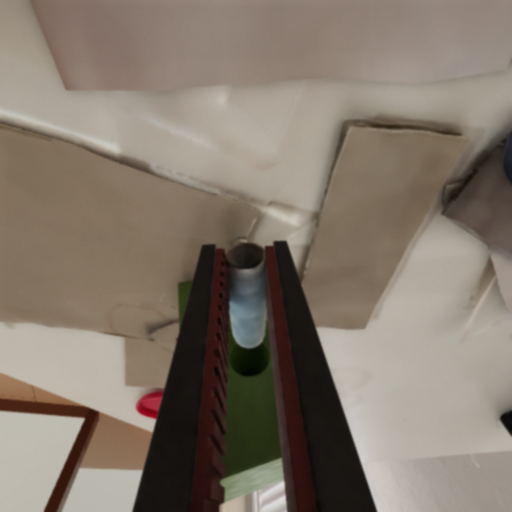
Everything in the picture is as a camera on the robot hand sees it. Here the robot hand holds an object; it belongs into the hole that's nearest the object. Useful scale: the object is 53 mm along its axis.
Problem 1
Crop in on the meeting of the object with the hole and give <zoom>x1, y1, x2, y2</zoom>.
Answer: <zoom>140, 230, 330, 420</zoom>
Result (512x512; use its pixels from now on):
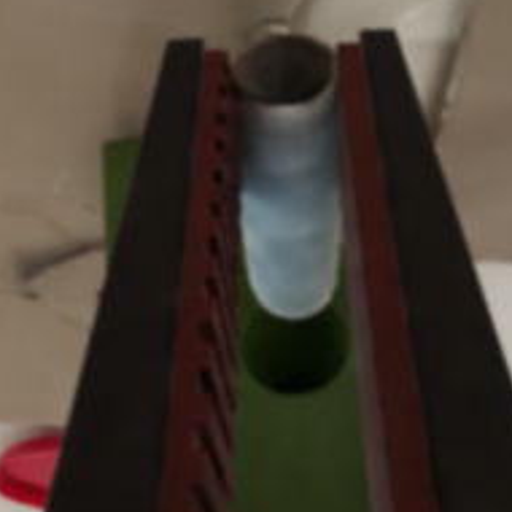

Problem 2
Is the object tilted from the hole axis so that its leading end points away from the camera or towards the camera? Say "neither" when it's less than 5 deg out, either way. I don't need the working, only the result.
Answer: Away

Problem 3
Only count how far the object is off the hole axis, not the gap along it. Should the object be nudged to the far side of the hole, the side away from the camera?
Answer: Yes

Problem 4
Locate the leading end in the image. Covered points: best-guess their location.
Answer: x=294, y=284

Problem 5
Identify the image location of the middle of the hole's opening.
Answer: x=295, y=342

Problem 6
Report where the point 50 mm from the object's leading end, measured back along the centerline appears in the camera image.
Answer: x=286, y=86

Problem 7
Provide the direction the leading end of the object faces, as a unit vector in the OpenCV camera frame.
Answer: [0.00, 0.73, 0.68]

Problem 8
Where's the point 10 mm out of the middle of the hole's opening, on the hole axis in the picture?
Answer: x=294, y=313

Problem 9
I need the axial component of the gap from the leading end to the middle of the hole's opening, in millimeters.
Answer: 22 mm

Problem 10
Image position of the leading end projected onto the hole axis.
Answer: x=292, y=276

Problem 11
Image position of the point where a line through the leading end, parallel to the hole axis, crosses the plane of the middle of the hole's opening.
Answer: x=297, y=350
